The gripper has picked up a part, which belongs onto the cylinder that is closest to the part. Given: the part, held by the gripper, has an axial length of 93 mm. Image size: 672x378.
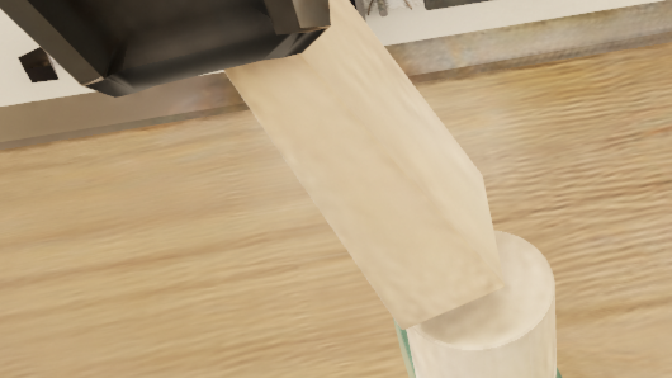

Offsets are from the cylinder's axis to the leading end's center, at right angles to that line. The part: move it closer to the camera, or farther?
Closer
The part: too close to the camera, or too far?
Too far
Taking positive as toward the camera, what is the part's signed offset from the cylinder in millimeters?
-2.2 mm
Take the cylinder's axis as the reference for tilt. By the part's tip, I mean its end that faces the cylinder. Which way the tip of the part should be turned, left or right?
It should be turned to the left.
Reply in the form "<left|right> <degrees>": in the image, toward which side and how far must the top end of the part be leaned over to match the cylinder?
right 19
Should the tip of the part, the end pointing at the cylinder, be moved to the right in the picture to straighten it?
No
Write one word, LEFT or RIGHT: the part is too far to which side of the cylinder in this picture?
LEFT
